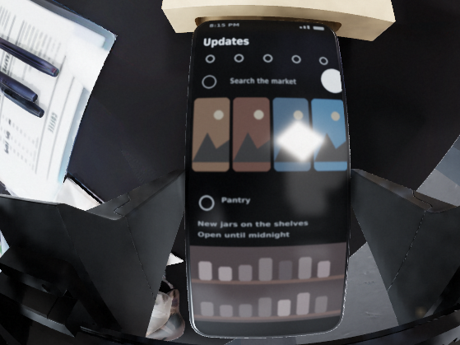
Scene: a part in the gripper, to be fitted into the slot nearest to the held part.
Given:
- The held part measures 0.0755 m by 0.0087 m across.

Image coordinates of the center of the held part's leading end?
(265, 22)
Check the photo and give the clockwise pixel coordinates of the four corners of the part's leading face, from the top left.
(201, 19), (328, 22), (324, 30), (204, 27)
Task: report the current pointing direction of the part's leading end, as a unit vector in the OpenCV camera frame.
[0.00, -0.99, 0.11]
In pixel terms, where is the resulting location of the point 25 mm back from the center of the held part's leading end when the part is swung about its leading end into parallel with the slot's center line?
(266, 65)
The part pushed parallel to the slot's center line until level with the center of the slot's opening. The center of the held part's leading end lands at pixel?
(265, 20)
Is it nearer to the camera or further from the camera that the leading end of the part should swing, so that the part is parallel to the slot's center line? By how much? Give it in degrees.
7° nearer
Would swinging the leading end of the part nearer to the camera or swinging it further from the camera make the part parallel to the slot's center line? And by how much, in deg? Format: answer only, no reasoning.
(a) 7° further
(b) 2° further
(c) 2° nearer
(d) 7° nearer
d
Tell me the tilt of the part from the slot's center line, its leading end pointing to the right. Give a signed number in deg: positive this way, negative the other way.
-1
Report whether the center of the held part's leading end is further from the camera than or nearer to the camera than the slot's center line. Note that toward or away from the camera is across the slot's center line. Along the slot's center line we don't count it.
Nearer
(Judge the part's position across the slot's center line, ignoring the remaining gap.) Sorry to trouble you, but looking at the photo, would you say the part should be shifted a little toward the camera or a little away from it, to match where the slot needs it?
away
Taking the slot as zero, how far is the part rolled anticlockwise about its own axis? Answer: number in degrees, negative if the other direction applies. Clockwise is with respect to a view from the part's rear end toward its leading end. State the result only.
1
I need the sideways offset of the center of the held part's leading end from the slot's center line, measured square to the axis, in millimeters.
2.9
